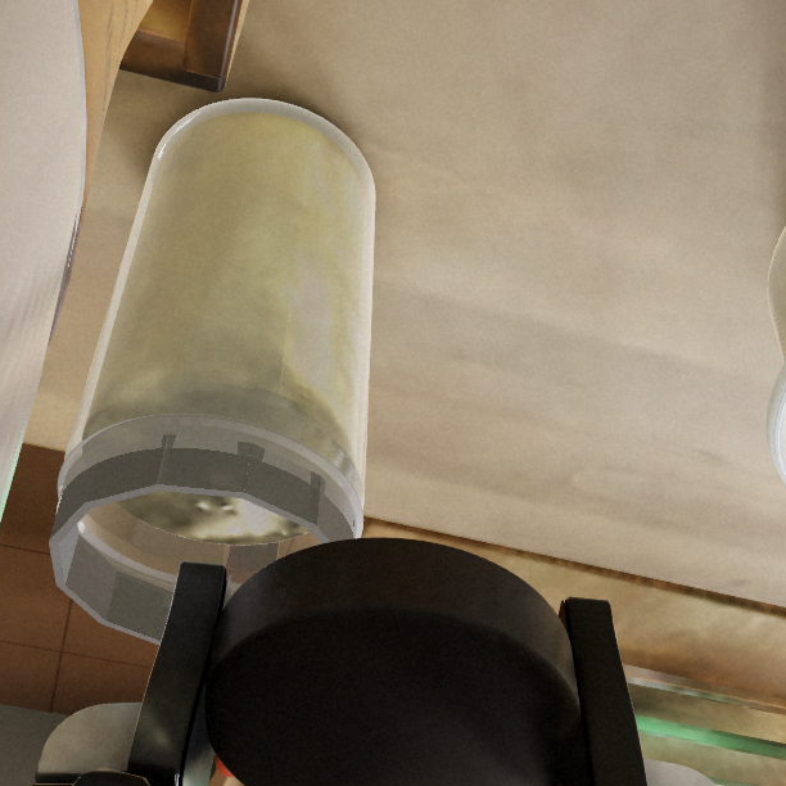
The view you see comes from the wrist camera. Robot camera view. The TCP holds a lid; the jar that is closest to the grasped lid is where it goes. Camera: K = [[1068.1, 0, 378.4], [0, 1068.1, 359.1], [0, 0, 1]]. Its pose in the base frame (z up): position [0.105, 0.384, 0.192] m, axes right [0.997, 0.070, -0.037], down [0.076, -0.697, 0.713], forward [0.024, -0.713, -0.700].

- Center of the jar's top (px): (200, 578)
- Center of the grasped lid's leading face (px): (392, 660)
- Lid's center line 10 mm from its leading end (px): (390, 717)
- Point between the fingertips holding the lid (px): (394, 608)
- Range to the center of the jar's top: 16.9 cm
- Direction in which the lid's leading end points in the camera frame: [0.04, -0.57, 0.82]
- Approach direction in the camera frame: [0.04, -0.71, 0.70]
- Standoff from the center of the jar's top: 11.1 mm
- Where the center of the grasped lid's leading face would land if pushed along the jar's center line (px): (394, 594)
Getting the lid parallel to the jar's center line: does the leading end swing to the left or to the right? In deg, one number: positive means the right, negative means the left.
-1
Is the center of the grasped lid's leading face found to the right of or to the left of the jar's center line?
Right
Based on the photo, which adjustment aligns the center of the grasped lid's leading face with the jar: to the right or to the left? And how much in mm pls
Left, 29.9 mm
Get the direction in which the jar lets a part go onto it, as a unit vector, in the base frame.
[0.00, 0.00, -1.00]
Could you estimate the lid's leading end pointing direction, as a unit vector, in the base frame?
[0.02, -0.18, -0.98]
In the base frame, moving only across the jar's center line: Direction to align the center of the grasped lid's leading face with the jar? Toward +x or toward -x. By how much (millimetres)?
-x, 29.9 mm
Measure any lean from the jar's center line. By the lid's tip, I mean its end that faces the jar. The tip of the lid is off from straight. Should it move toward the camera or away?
toward
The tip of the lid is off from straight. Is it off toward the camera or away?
away
